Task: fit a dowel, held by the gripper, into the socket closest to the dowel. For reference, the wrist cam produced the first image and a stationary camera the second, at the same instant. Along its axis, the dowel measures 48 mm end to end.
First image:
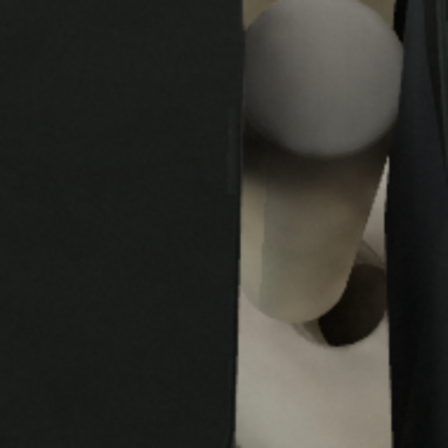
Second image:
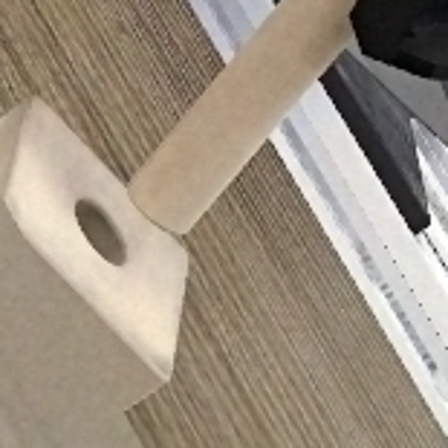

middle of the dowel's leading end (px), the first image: (291, 265)
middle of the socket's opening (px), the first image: (333, 289)
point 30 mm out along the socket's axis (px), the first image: (263, 231)
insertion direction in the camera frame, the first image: [0.28, 0.39, 0.88]
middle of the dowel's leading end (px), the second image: (155, 209)
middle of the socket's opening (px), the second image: (102, 231)
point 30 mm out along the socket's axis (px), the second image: (289, 95)
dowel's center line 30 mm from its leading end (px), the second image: (309, 28)
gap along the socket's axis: 8.1 mm
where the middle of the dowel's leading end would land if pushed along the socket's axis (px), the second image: (106, 245)
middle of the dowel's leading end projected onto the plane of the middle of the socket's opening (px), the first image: (308, 279)

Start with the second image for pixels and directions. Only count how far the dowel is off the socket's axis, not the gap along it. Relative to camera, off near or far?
Near

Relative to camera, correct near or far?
Far

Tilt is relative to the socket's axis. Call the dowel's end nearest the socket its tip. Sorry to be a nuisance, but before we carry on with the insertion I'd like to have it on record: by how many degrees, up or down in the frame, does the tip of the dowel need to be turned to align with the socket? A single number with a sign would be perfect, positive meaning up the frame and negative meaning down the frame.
+13°

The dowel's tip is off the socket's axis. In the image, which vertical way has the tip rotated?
Down

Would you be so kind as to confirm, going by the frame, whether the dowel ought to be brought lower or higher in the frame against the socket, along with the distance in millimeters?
Higher, 1.7 mm

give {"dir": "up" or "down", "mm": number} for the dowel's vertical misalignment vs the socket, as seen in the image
{"dir": "down", "mm": 1.7}

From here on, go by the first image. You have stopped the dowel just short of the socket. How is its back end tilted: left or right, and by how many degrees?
Right, 13°

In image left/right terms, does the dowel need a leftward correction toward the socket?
No

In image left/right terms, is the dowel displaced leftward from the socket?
Yes
